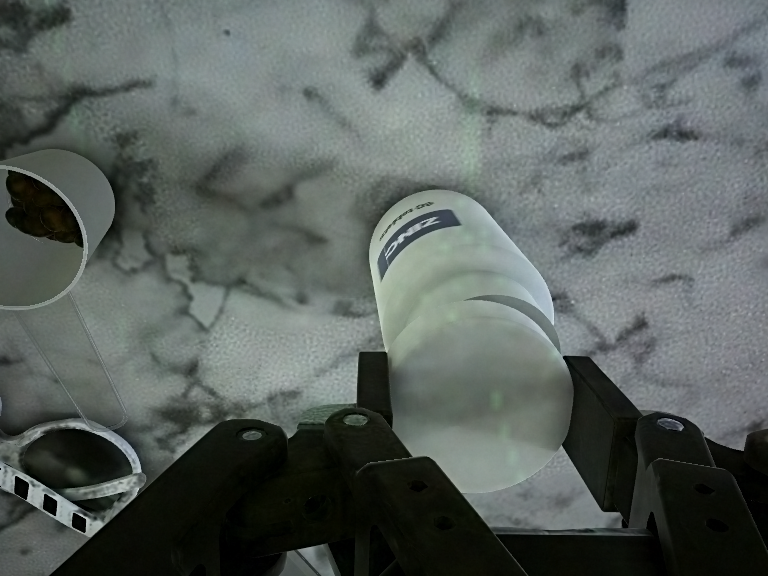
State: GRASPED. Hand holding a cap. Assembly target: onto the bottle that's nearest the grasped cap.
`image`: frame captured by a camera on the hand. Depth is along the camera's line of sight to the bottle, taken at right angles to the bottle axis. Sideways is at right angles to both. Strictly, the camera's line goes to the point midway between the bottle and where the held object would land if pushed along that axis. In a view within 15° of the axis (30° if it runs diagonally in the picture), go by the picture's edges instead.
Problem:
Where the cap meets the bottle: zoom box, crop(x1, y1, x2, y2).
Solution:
crop(310, 186, 700, 576)
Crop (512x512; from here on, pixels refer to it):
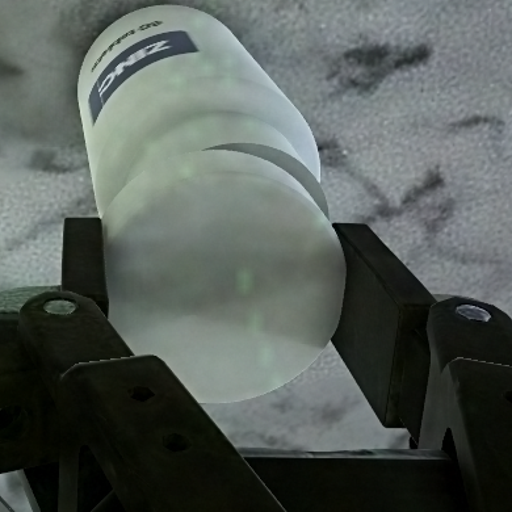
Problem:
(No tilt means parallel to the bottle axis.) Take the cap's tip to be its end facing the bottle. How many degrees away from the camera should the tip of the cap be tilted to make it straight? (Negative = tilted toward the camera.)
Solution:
-6°
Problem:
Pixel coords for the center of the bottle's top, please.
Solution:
(232, 234)
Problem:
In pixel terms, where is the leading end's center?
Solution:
(209, 263)
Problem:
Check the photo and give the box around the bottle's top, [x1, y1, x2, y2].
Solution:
[133, 143, 329, 317]
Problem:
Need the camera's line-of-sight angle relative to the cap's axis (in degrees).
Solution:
26
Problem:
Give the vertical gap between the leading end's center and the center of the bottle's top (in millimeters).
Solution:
8.1
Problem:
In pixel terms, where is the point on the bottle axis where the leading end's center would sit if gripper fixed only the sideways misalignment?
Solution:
(241, 254)
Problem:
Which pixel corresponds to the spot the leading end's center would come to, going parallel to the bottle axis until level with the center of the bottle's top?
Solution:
(201, 242)
